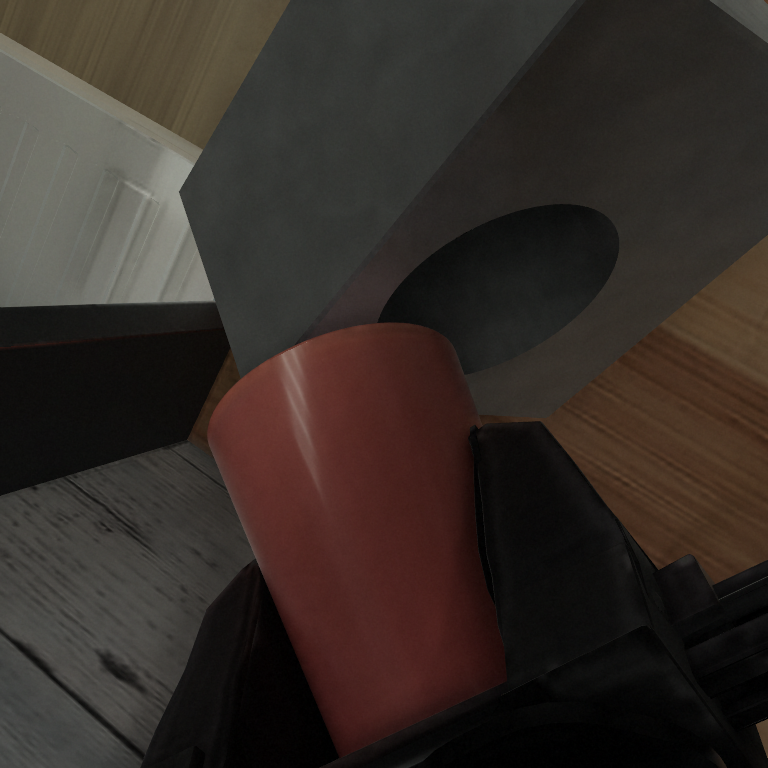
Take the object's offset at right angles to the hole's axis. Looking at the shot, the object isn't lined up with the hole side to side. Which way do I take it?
Right
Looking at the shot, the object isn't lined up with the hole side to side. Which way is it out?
Left
